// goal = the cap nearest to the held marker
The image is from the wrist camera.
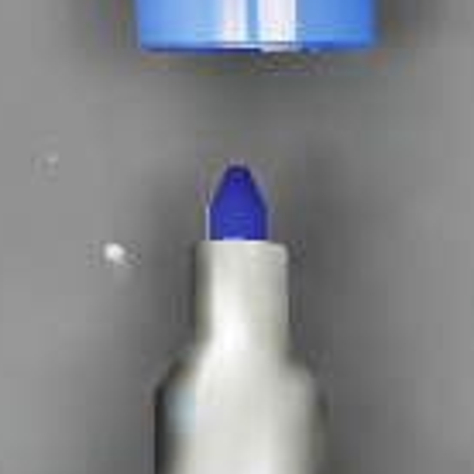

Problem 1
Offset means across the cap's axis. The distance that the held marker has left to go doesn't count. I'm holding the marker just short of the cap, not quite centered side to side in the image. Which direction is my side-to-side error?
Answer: Leftward.

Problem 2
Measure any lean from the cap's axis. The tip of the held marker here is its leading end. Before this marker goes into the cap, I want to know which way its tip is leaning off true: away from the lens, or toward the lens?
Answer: Away from the lens

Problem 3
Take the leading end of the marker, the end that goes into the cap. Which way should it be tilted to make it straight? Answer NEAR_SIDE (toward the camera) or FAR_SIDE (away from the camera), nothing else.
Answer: NEAR_SIDE

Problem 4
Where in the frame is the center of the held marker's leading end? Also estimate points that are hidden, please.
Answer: (237, 163)

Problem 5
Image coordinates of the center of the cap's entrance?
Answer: (256, 48)

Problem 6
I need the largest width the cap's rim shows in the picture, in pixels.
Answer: 174

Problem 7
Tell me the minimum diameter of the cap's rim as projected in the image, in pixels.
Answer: 4

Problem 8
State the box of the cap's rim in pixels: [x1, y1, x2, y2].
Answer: [169, 46, 343, 50]

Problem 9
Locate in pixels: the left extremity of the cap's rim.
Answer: (167, 48)

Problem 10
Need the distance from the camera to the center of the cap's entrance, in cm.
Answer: 15.7 cm

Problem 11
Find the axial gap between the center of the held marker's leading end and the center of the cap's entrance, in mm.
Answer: 8.2

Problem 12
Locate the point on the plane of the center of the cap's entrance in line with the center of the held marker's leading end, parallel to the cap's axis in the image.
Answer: (233, 48)
